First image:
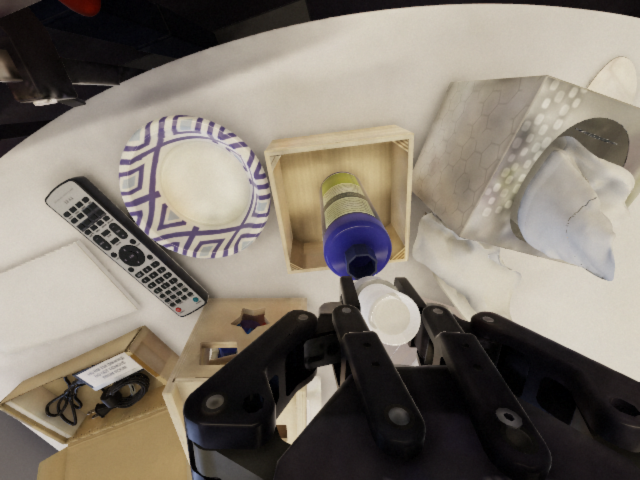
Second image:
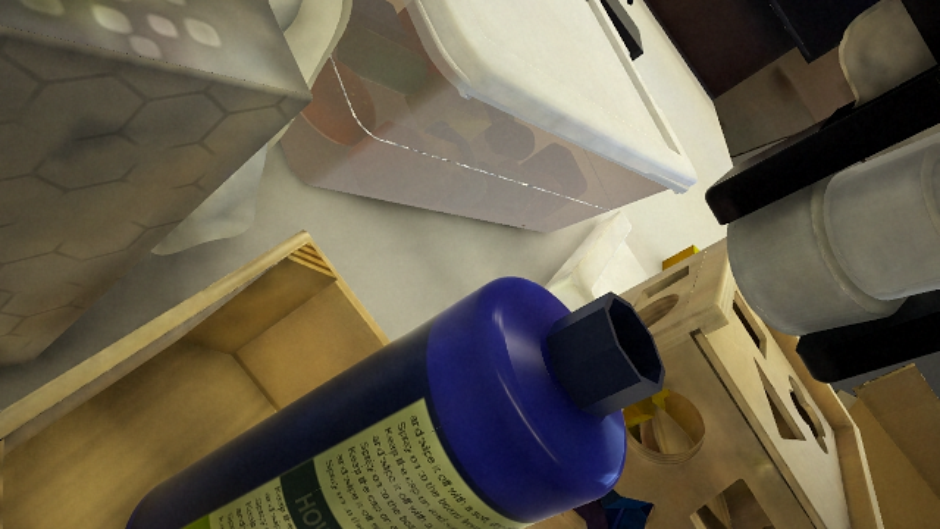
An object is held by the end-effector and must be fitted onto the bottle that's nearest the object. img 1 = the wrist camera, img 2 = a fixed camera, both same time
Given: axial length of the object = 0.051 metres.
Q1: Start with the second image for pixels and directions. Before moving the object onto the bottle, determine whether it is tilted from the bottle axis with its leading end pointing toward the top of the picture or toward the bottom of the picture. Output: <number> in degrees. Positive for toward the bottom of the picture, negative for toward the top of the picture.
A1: -8
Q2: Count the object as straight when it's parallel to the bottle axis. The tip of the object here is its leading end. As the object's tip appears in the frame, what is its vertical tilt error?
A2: Tip tilted up
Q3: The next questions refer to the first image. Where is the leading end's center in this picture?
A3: (371, 299)
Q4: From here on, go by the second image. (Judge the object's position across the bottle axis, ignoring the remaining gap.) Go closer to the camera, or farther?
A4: Closer.
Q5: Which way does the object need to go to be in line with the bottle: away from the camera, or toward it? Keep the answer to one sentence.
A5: It needs to go toward the camera.
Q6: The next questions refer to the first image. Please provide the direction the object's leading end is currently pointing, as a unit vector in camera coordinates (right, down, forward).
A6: [-0.01, 0.05, 1.00]
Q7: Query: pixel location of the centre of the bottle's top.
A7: (362, 267)
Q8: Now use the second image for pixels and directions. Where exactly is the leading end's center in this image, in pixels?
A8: (781, 261)
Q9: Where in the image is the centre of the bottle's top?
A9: (635, 339)
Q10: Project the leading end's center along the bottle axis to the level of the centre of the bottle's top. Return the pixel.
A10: (636, 334)
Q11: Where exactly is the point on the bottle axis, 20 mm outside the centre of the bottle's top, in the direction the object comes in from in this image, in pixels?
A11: (726, 294)
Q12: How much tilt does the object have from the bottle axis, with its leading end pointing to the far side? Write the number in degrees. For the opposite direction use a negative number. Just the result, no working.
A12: 30
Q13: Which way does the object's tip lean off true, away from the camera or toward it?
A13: Away
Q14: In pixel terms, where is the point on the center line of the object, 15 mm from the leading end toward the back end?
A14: (857, 237)
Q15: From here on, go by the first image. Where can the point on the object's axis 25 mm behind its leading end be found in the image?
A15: (380, 307)
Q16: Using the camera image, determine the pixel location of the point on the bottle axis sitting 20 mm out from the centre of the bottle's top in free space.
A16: (367, 285)
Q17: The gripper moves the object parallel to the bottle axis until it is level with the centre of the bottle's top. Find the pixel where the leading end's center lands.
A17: (362, 269)
